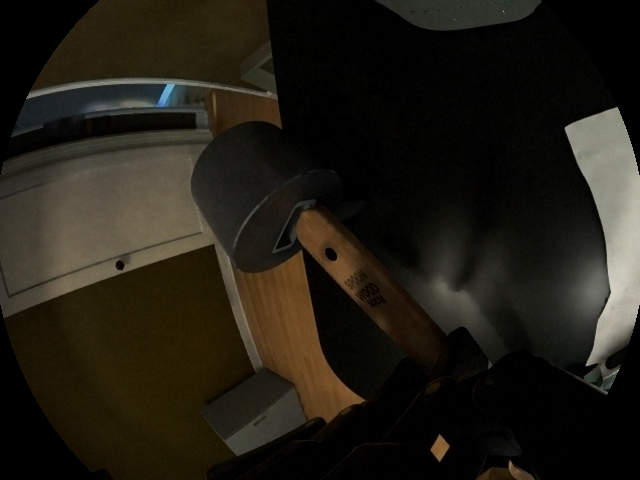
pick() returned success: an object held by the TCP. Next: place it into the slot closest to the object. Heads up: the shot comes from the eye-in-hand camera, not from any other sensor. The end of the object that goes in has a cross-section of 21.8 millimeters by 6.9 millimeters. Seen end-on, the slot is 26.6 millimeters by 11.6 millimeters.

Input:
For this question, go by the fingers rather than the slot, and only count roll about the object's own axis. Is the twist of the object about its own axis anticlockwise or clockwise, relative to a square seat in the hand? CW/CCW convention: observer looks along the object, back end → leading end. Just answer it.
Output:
Anticlockwise
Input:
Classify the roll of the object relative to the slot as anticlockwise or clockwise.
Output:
Anticlockwise
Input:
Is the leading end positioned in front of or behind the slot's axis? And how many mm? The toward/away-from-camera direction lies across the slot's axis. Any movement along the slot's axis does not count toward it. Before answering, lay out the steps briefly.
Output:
Leading end at (302, 215), slot at (293, 227)
Gap along the axis ≈ 0.7 mm
Pushed straight in, it lands at (301, 214)
Its miss has a component of 3.9 px toward the viewer
Scale that way ≈ 0.97 px/mm
Offset = 3.9 / 0.97 = 4.0 mm
=> 4.0 mm in front
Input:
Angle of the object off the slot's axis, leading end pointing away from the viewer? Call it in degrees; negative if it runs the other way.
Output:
-6
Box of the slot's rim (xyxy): [274, 203, 314, 250]
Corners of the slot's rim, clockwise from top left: (295, 206), (314, 203), (291, 244), (274, 250)
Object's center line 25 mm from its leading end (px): (342, 258)
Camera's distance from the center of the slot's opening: 10.1 cm
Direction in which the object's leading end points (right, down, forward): [-0.66, -0.72, 0.21]
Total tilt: 6°
